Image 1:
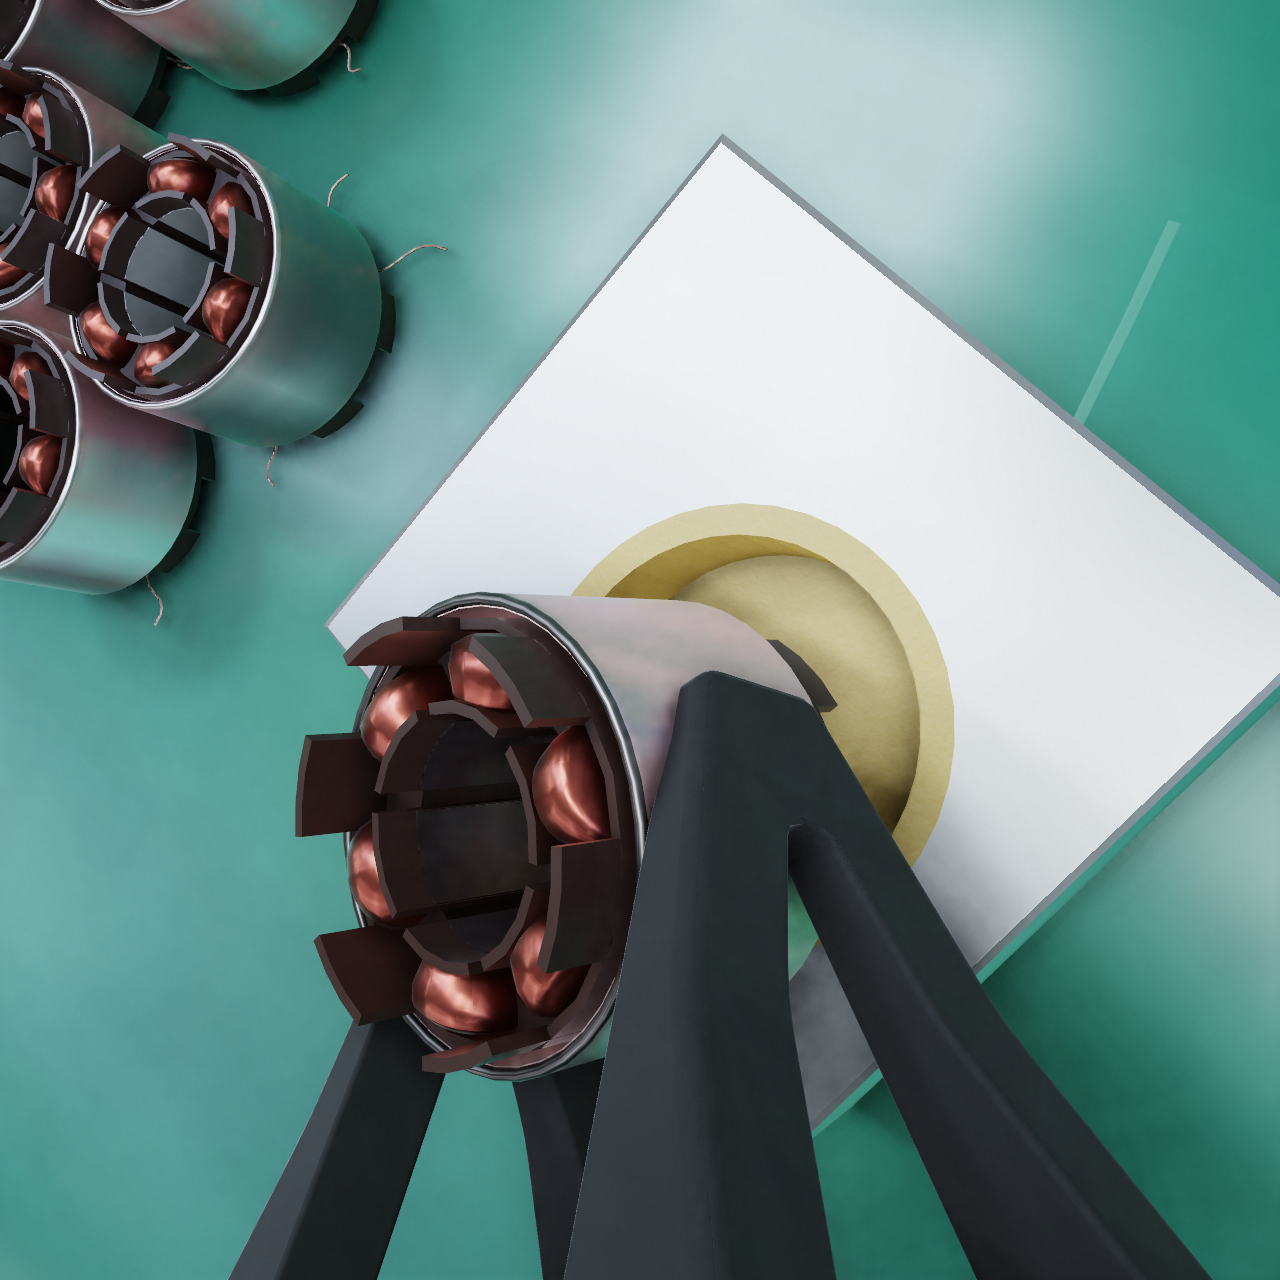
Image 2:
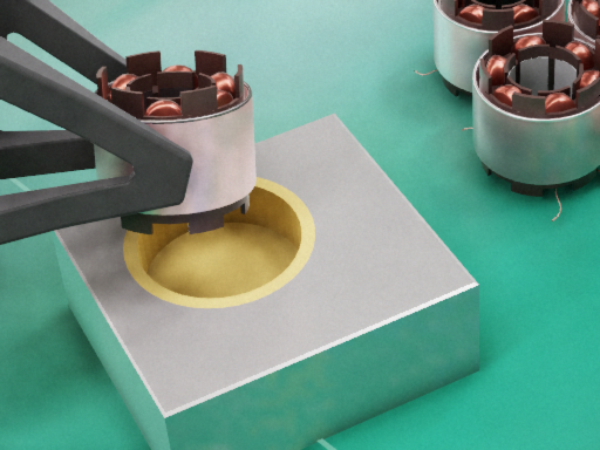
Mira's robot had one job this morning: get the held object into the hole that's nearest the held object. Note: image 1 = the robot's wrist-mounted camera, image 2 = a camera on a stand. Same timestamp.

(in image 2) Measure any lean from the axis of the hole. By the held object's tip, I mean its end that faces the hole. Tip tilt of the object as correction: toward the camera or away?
As correction, the tip should be tilted 20° away from the camera.
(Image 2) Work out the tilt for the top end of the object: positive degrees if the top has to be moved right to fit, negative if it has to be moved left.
-5°
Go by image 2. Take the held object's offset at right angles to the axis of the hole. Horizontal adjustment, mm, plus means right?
10 mm
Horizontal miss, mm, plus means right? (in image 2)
-10 mm
